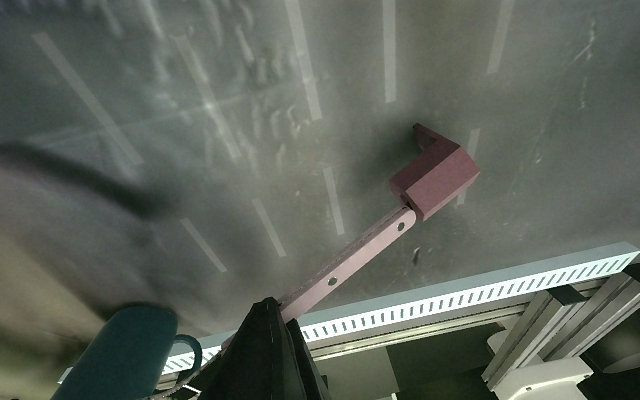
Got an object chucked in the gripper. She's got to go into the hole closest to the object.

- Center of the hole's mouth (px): (405, 201)
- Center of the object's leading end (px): (410, 211)
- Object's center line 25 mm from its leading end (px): (376, 238)
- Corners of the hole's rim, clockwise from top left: (396, 191), (406, 197), (414, 211), (404, 204)
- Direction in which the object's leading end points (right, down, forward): [0.80, -0.57, 0.17]
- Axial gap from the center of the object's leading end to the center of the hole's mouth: 3.5 mm
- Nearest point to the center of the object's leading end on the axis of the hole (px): (400, 204)
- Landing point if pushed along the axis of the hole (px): (415, 207)
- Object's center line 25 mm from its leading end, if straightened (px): (375, 239)

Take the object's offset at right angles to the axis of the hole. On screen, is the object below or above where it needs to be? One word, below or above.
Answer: below

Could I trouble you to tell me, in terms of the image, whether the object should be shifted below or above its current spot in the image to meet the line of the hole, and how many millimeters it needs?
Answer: Above, 6.2 mm

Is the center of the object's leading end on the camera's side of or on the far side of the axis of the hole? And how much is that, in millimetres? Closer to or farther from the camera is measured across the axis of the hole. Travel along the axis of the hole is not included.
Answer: Can't tell exactly from this view: probably between 12.0 mm to the camera's side and 1.0 mm to the camera's side. I'd look again from closer, or from another side.

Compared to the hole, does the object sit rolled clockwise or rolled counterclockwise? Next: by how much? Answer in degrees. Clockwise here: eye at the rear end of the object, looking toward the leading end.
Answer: 2° clockwise

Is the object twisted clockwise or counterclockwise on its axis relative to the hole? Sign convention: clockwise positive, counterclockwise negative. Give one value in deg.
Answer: 2

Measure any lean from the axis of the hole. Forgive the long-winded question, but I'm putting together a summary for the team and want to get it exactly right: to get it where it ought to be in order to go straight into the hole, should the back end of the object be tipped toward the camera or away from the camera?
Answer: Away

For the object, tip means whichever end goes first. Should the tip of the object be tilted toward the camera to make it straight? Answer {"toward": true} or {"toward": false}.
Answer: {"toward": true}
